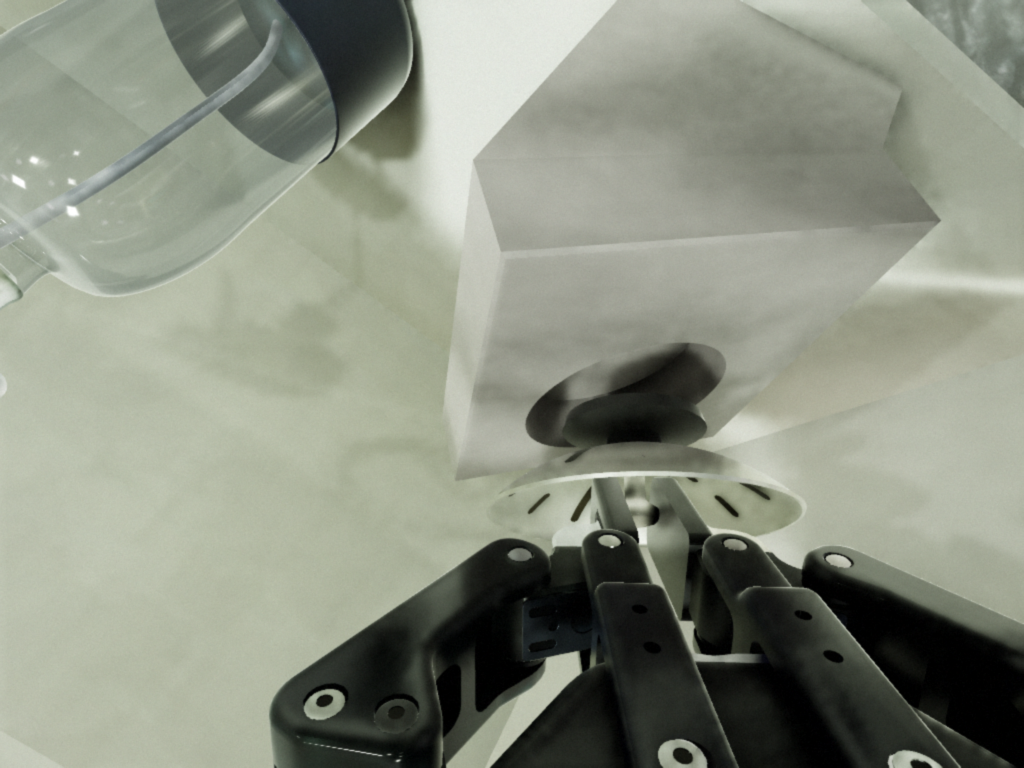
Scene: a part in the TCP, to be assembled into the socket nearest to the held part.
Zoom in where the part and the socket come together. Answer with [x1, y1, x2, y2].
[410, 250, 770, 610]
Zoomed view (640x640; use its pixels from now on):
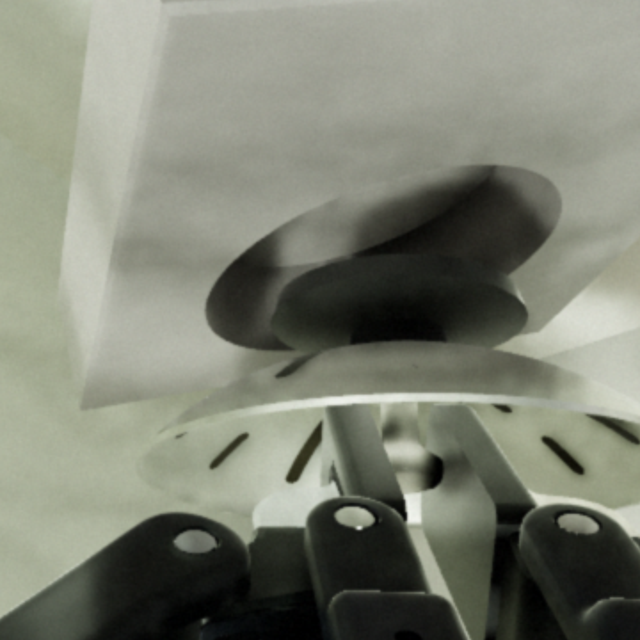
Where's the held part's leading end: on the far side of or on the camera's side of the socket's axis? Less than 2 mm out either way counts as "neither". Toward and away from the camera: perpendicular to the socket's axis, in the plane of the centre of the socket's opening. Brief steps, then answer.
Leading end at [395, 303], socket at [381, 270]
Gap along the axis ≈ 6.9 mm
Pushed straight in, it lands at [381, 267]
Its miss has a component of 2.2 px towards the camera
Scale that way ≈ 2.26 px/mm
Offset = 2.2 / 2.26 = 1.0 mm
So: neither
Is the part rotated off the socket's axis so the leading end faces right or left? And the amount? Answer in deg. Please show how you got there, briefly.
Leading end at [395, 303]
30 mm back along its center line: [405, 482]
If it were straight, that would be at [459, 474]
The difference has a component of 53.9 px left
At about 6.51 px/mm, that's 53.9 / 6.51 = 8.3 mm
Its rear end leans asin(8.3 / 30) = 16° that way, so its leading end points right
So: right, 16°
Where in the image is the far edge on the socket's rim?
[403, 327]
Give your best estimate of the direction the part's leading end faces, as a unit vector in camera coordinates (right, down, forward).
[0.04, -0.90, 0.43]
